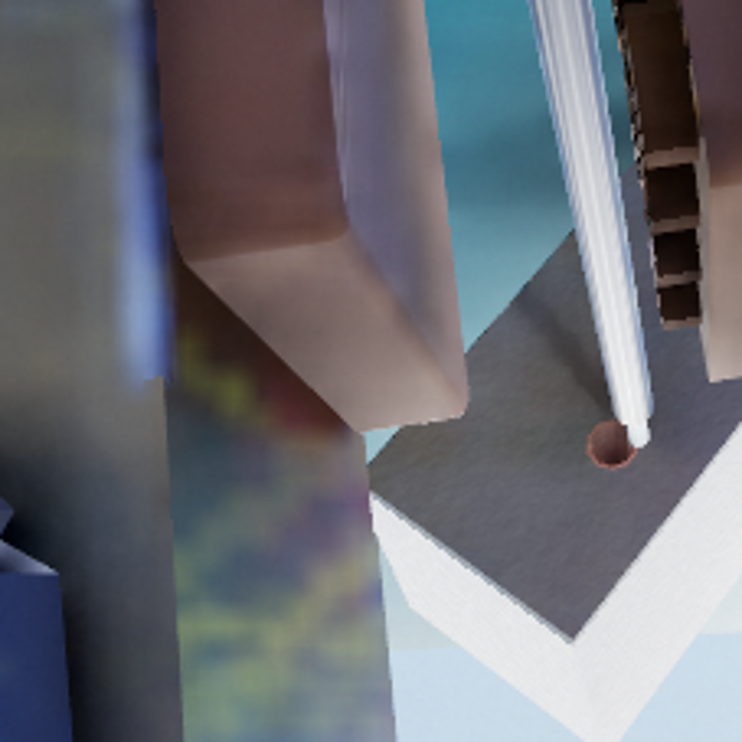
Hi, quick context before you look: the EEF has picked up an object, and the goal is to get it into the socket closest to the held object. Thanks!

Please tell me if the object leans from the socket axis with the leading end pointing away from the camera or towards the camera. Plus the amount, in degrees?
Away, 8°
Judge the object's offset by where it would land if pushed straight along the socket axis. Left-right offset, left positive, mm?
-3 mm
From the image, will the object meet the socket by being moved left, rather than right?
Yes
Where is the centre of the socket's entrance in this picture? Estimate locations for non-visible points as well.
(612, 444)
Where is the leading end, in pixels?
(638, 436)
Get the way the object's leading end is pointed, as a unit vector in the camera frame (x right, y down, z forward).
[0.04, 0.50, 0.87]
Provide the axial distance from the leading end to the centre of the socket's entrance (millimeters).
1 mm
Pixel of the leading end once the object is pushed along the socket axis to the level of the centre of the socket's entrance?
(639, 440)
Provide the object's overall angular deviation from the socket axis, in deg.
8°
